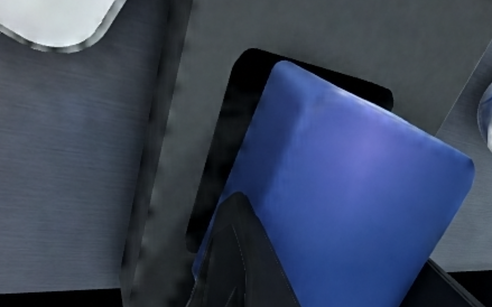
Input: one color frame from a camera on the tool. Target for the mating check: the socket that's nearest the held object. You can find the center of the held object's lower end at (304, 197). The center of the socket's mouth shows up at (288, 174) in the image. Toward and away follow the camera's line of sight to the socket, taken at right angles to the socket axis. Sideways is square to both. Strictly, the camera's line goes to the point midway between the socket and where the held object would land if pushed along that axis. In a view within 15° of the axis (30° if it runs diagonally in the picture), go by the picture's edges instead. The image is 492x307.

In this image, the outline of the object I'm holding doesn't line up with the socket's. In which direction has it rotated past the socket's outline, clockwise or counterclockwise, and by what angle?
Clockwise, 9°.
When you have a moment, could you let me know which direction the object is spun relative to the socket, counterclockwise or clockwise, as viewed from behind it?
Clockwise
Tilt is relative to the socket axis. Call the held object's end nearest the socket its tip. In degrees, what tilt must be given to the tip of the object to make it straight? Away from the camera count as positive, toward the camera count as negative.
-11°
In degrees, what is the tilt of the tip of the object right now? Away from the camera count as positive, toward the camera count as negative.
+11°
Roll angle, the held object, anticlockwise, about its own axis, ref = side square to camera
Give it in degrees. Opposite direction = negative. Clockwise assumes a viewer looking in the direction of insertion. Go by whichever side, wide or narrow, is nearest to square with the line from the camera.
25
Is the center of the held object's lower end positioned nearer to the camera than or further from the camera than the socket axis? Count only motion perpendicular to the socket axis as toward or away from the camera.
Further
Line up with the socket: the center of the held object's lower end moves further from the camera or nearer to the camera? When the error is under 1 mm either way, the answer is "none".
Nearer
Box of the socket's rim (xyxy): [180, 41, 401, 255]
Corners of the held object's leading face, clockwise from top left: (276, 53), (415, 125), (323, 297), (187, 273)
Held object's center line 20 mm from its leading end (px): (329, 223)
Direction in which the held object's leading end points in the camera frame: [-0.39, -0.47, 0.79]
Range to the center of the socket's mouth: 15.2 cm
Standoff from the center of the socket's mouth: 1.10 cm
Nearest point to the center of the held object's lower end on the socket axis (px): (299, 192)
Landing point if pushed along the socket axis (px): (292, 179)
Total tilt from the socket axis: 12 degrees
